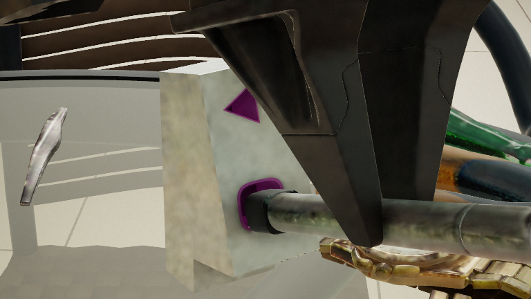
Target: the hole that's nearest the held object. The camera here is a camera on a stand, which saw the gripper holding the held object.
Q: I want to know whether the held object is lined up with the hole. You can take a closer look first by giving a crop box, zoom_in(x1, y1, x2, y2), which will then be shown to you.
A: zoom_in(200, 140, 330, 270)
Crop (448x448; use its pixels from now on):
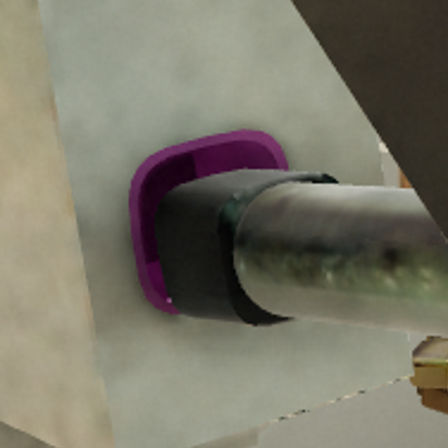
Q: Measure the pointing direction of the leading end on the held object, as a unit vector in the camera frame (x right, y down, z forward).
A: [-0.47, 0.01, 0.88]
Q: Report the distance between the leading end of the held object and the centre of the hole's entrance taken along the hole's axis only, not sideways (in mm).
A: 1 mm
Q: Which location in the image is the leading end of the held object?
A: (219, 242)
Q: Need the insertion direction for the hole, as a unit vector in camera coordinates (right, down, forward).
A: [-0.48, -0.10, 0.87]
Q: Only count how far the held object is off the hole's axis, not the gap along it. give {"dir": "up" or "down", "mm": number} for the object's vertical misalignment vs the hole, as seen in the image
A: {"dir": "down", "mm": 2}
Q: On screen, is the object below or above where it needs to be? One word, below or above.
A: below
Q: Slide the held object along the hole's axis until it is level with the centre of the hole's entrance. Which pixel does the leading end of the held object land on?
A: (215, 241)
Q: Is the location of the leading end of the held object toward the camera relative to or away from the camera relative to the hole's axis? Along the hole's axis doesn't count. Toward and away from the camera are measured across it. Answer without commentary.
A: away
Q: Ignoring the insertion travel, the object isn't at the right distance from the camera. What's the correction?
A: Bring it closer to the camera.
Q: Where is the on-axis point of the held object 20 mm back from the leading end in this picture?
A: (321, 252)
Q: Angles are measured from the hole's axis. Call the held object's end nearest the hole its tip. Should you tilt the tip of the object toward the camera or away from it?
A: toward
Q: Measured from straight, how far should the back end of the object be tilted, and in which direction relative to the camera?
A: 2.4°, away from the camera
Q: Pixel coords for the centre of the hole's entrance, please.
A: (214, 221)
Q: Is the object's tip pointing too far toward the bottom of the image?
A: Yes
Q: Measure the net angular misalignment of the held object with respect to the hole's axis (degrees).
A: 6.2°
